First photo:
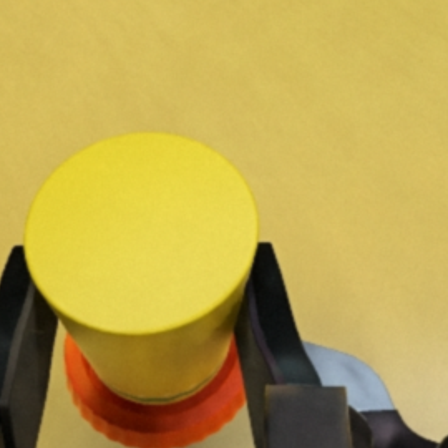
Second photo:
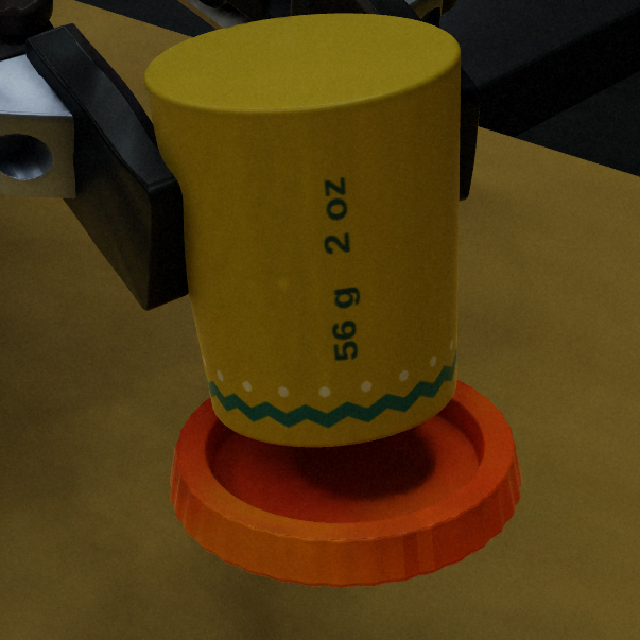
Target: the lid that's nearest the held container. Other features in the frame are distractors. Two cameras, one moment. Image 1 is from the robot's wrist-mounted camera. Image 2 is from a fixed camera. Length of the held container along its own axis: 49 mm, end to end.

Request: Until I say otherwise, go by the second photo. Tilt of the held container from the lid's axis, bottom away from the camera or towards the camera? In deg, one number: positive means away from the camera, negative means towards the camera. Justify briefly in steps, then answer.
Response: If it were straight, the held container would be seen about 59° from end-on
It's seen about 65° from end-on
Its tail end leans 65 - 59 = 6° away from the camera, so its bottom points towards the camera
Answer: -6
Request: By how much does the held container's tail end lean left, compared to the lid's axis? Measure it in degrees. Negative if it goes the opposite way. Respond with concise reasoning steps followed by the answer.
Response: Bottom at [334, 393]
30 mm back along its center line: [315, 193]
If it were straight, that would be at [329, 201]
The difference has a component of 14.7 px left
At about 7.44 px/mm, that's 14.7 / 7.44 = 2.0 mm
Its tail end leans asin(2.0 / 30) = 4° that way, so its bottom points right
Answer: +4
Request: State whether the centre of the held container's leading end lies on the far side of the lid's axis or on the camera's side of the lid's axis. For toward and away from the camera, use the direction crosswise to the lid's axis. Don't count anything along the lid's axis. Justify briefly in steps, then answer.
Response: The second photo: bottom at [334, 393], lid at [345, 443]
The first photo: bottom at [158, 330], lid at [160, 335]
Let g be the gap along the axis, d the offset away from the second photo's camera, and s the offset to the right in the second photo
s ≈ -1.3 mm
In the second photo it looks 7.0 mm out along the axis: 0.84 g + 0.54 d = 7.0
In the first photo it looks 1.2 mm out along the axis: 0.49 g - 0.72 d + 0.49 s = 1.2
Solving: g = 6.9 mm, d = 2.2 mm
Answer: far side
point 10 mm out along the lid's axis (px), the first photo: [157, 313]
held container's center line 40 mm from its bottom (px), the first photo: [145, 245]
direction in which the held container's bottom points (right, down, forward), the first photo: [0.01, 0.64, 0.76]
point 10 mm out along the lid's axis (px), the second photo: [343, 382]
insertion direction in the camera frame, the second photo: [0.01, 0.86, 0.52]
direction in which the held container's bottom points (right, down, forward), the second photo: [0.08, 0.90, 0.42]
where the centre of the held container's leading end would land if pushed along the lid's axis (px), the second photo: [335, 434]
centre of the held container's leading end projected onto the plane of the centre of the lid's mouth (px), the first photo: [161, 344]
